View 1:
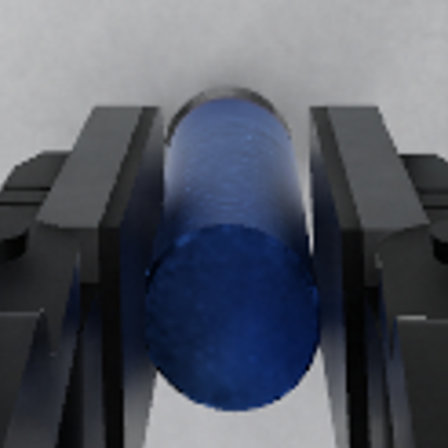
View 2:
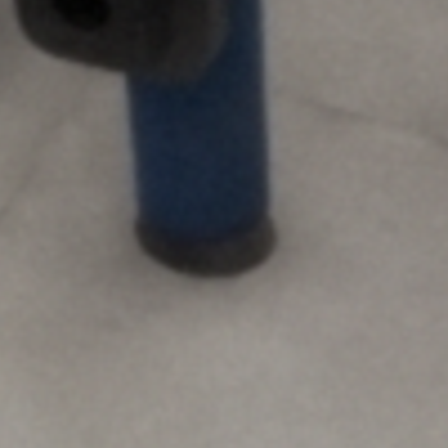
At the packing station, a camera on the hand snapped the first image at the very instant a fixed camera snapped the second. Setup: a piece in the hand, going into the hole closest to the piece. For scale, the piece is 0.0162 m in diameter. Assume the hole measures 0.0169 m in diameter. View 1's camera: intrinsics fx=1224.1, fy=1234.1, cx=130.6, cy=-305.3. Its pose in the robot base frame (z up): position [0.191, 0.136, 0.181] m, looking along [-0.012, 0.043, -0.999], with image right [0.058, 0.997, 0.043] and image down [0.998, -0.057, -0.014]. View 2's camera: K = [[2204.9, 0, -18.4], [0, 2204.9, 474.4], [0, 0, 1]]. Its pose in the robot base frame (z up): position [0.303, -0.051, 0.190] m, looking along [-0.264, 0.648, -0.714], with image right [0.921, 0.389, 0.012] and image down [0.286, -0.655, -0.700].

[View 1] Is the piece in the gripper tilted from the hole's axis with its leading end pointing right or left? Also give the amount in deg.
Right, 5°
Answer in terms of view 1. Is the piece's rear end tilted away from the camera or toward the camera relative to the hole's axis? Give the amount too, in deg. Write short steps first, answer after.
Leading end at (232, 159)
50 mm back along its center line: (228, 315)
If it were straight, that would be at (303, 368)
The difference has a component of 72.3 px toward the camera
At about 11.53 px/mm, that's 72.3 / 11.53 = 6.3 mm
Its rear end leans asin(6.3 / 50) = 7° that way, so its leading end points away from the camera
Answer: Toward, 7°
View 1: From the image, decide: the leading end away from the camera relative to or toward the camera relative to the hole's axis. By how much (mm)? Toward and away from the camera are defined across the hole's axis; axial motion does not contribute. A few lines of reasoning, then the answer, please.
View 1: leading end at (232, 159), hole at (227, 153)
View 2: leading end at (203, 203), hole at (206, 230)
Let g be the gap along the axis, d the offset away from view 1's camera, and s the offset to the right in view 1
s ≈ 0.3 mm
In view 1 it looks 0.8 mm out along the axis: 0.35 g + 0.94 d = 0.8
In view 2 it looks 3.2 mm out along the axis: 0.78 g + 0.01 d + 0.63 s = 3.2
Solving: g = 3.9 mm, d = -0.6 mm
Answer: Toward, 0.6 mm
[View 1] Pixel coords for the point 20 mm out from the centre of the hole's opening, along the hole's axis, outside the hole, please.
(248, 216)
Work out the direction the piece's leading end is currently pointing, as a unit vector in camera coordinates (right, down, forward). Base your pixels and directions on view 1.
[0.09, 0.10, 0.99]
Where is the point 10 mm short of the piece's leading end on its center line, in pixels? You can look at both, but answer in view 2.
(199, 140)
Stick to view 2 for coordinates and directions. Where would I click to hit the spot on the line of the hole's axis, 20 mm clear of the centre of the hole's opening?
(220, 95)
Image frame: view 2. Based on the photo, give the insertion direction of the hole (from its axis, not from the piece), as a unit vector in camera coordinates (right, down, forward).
[-0.01, 0.70, 0.71]
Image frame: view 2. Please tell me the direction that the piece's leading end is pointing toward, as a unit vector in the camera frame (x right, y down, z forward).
[0.12, 0.64, 0.76]
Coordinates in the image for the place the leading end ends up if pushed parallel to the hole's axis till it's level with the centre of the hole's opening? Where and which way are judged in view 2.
(201, 228)
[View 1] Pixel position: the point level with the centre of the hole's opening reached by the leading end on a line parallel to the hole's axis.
(228, 148)
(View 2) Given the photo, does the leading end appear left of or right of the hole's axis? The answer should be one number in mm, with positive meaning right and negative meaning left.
-0.6
